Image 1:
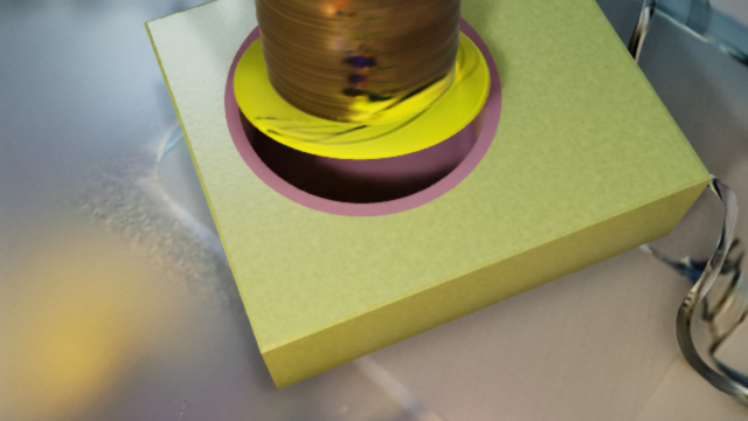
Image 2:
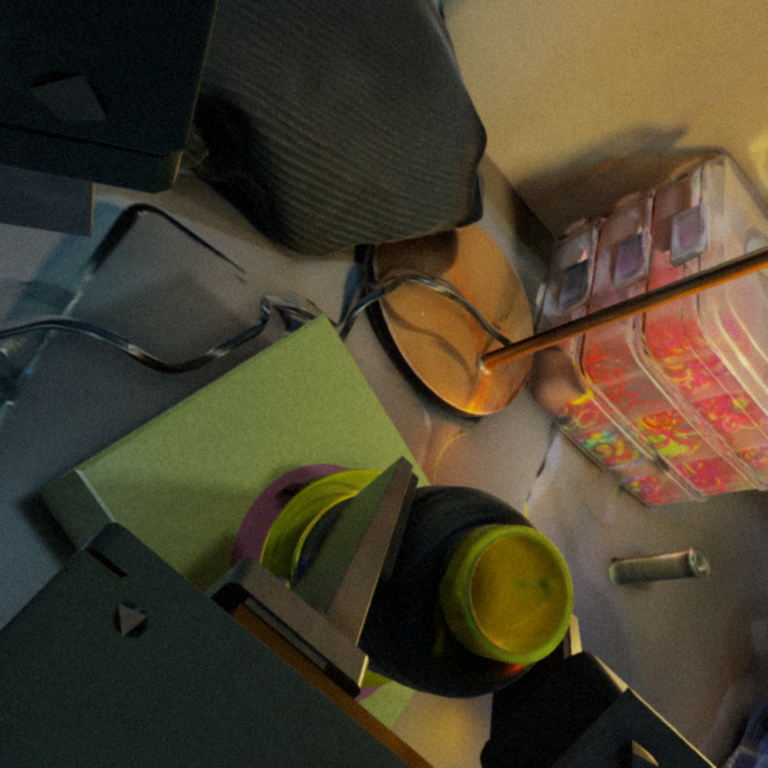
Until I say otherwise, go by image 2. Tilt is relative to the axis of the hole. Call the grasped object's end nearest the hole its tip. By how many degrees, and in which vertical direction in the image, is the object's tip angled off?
4.3° up
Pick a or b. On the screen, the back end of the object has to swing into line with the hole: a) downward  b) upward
b
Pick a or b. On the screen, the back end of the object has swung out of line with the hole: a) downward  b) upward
a
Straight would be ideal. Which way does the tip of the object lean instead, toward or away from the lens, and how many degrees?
Away from the lens, 19.0°
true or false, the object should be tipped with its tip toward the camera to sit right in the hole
true
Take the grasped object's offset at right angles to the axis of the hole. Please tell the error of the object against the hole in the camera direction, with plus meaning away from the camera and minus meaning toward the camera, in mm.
+3.1 mm
